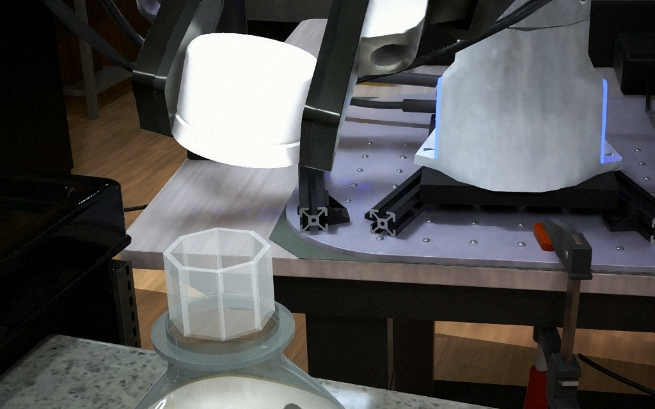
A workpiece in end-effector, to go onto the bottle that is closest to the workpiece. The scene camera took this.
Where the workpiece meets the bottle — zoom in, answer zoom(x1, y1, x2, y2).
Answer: zoom(20, 0, 410, 390)
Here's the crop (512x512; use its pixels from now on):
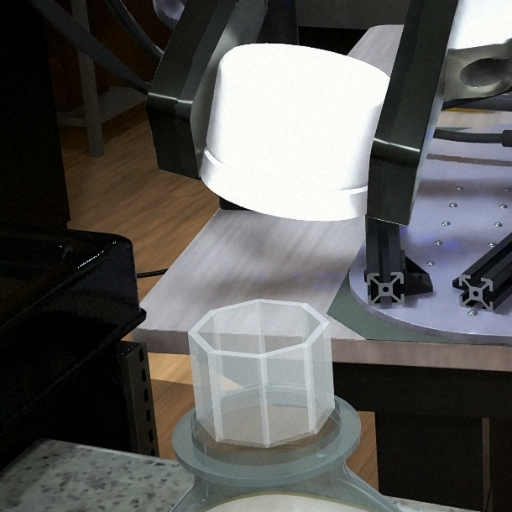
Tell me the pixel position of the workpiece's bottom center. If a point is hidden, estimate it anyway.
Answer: (290, 185)
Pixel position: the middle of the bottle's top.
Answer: (259, 327)
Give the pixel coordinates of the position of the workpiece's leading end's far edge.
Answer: (287, 155)
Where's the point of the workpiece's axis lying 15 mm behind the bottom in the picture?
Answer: (304, 97)
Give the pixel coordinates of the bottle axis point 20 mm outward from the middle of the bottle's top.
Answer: (250, 216)
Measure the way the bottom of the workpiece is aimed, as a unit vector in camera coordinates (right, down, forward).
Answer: [-0.19, 0.90, 0.39]
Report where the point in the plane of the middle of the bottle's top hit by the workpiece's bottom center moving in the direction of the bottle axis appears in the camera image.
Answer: (299, 326)
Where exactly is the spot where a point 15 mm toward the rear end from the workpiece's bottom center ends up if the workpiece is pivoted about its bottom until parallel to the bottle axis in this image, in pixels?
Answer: (284, 96)
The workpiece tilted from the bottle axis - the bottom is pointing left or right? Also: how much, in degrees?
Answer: Left, 12°
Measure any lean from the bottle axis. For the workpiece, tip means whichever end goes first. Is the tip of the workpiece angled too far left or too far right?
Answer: Too far left
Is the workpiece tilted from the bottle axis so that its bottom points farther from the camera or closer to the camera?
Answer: Farther
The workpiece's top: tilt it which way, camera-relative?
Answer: Away from the camera.
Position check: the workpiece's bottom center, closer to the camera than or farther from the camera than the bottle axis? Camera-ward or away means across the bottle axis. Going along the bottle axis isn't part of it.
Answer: Closer
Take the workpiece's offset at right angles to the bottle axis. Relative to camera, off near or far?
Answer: Near
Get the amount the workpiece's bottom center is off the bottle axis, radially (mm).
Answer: 6.9 mm
